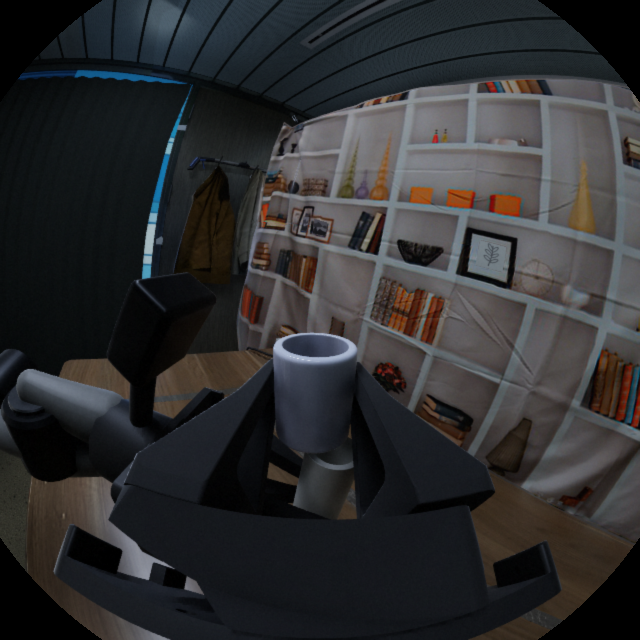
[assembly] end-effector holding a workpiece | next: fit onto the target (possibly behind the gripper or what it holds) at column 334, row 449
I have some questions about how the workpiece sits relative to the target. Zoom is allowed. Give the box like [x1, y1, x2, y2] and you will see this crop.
[200, 320, 410, 530]
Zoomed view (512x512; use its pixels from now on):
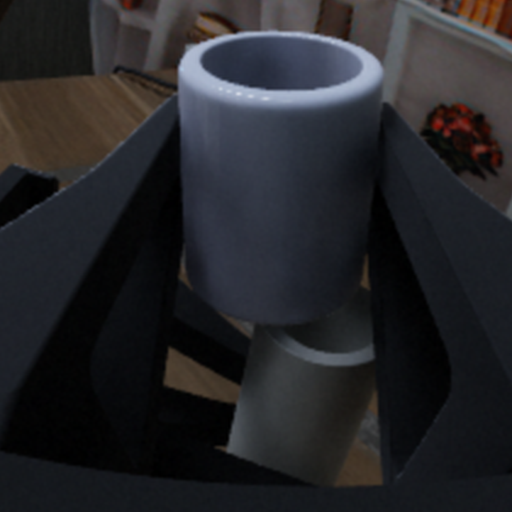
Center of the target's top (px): (328, 315)
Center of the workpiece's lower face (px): (274, 268)
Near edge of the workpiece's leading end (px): (256, 326)
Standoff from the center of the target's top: 4.0 mm
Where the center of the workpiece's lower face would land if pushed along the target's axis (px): (270, 284)
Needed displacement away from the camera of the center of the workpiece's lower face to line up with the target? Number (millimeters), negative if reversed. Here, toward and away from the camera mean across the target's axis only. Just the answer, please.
-5.3
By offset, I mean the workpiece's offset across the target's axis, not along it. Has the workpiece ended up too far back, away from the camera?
Yes
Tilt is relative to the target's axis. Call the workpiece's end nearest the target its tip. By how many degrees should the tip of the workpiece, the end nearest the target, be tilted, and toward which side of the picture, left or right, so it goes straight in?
8° to the left
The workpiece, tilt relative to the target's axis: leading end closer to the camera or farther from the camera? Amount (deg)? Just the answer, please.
Farther, 2°
